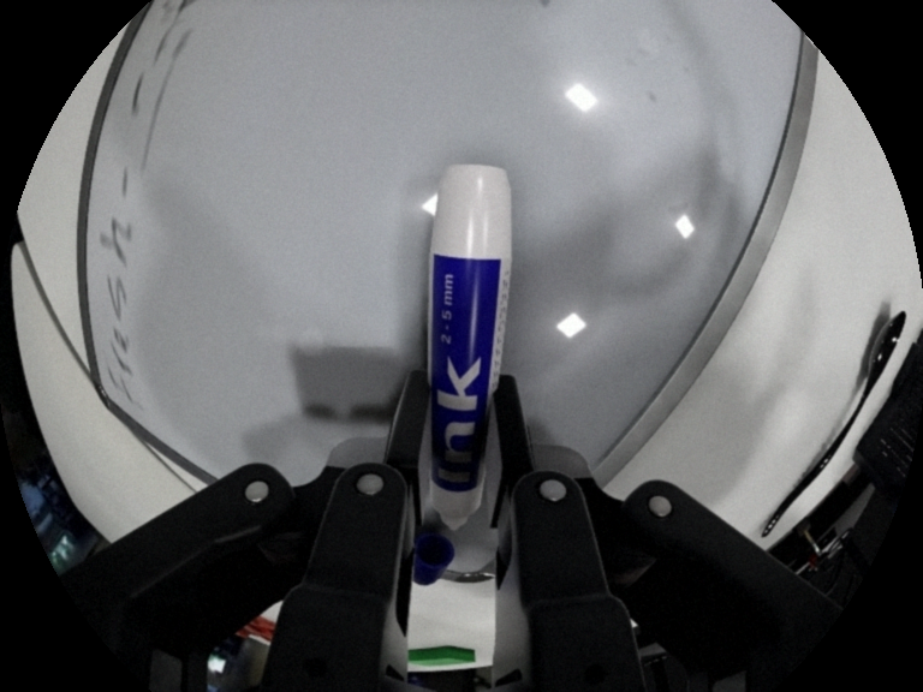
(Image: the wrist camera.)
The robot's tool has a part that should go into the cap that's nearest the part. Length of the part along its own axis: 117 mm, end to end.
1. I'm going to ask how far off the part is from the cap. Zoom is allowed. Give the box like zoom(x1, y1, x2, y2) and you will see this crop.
zoom(390, 440, 540, 590)
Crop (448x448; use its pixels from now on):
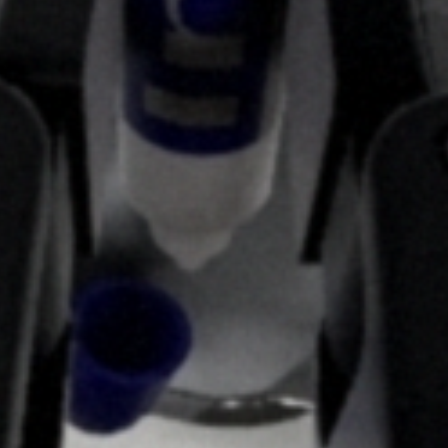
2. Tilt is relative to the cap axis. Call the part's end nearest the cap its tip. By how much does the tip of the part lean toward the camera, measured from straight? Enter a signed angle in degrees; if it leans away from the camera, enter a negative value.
-4°
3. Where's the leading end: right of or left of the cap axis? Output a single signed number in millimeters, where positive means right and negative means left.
3
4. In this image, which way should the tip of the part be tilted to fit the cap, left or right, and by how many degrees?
Left, 11 degrees
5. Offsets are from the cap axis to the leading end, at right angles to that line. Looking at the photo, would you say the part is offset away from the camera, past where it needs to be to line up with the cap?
Yes
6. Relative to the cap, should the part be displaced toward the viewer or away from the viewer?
Toward the viewer
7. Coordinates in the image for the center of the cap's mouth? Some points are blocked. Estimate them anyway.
(128, 330)
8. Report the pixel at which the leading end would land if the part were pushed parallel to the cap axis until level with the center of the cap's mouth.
(153, 331)
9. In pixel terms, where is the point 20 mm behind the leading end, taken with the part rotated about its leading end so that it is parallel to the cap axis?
(232, 168)
